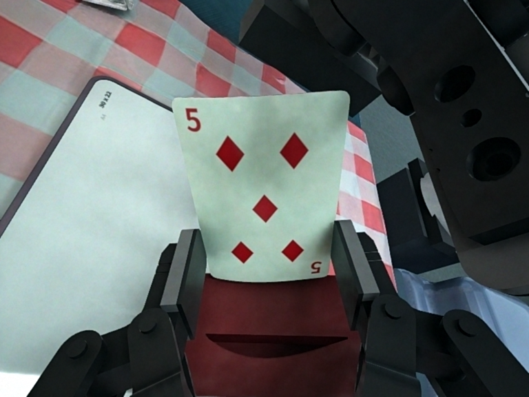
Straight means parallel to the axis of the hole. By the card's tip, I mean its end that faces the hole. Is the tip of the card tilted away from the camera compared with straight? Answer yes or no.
no
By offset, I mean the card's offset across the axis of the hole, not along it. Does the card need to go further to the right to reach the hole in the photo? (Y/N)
Y
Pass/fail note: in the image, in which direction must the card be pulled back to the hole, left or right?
Right
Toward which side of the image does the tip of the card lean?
Right
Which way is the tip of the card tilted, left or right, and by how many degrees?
Right, 2 degrees
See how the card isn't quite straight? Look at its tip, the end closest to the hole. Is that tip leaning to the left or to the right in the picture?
Right
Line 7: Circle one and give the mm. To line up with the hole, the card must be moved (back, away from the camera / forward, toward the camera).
Forward, toward the camera, 29 mm
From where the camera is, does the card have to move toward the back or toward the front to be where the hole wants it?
front
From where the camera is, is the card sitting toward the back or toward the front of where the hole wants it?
back
